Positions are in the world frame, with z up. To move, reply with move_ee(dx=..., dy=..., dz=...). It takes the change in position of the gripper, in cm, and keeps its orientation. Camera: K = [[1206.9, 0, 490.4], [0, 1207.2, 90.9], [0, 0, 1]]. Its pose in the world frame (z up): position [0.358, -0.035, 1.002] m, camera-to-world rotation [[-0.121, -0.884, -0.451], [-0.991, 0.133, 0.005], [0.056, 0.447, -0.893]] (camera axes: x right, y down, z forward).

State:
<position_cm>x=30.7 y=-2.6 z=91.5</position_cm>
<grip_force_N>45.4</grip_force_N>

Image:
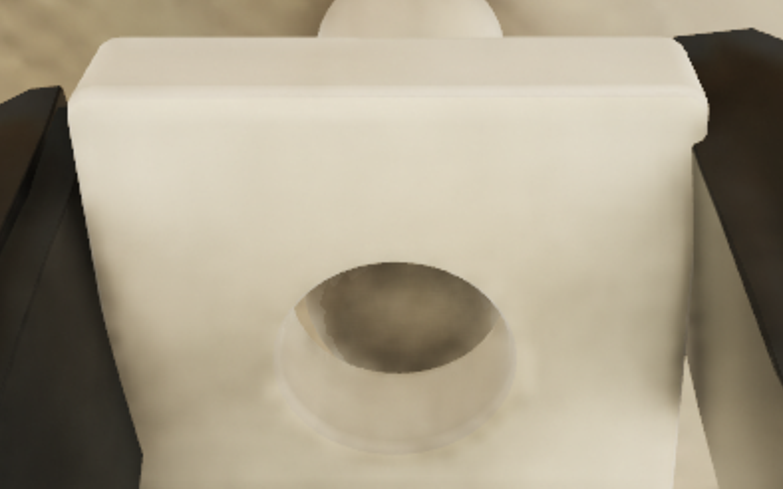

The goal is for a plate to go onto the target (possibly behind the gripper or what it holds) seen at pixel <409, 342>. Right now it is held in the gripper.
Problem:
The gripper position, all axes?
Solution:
x=30.7 y=-2.6 z=91.5
